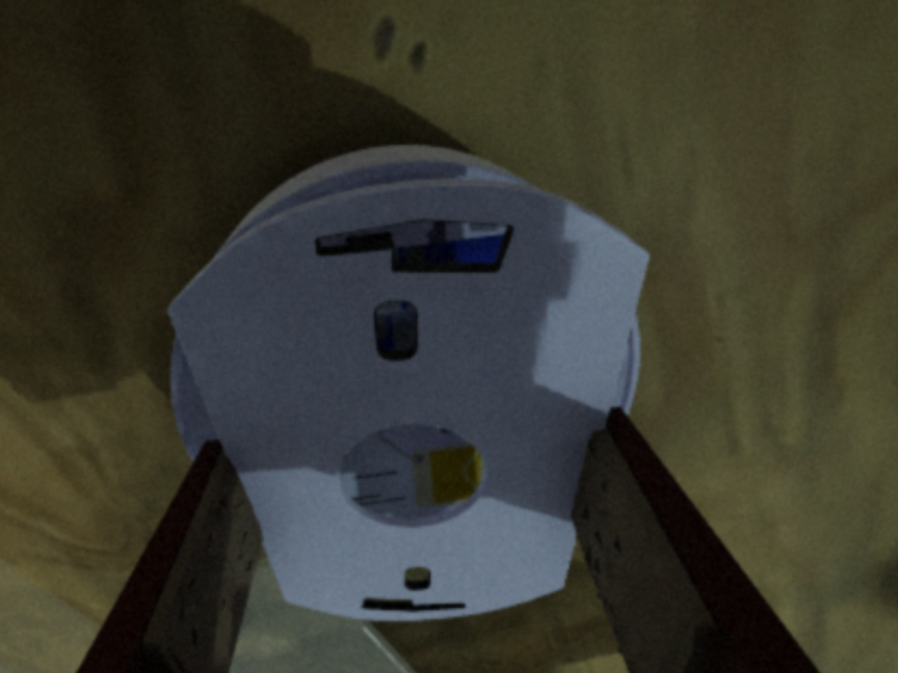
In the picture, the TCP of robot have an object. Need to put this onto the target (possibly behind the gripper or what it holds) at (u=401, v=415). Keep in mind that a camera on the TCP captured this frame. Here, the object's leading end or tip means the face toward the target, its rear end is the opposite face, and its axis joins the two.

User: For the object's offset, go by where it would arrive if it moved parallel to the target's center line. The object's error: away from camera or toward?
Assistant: Toward the camera.
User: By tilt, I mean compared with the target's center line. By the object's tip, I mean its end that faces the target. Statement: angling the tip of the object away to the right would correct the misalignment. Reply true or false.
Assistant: false
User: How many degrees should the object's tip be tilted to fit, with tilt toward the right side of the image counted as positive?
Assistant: -4.4°
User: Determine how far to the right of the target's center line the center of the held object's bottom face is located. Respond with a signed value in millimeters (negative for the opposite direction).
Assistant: -0.4
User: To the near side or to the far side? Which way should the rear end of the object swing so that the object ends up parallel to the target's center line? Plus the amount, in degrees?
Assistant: 4.8° to the near side
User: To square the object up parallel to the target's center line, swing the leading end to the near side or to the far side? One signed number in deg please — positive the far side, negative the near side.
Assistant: 4.8
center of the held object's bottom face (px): (408, 473)
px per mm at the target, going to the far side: 3.8
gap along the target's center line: 24.0 mm
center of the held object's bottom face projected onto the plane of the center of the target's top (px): (397, 400)
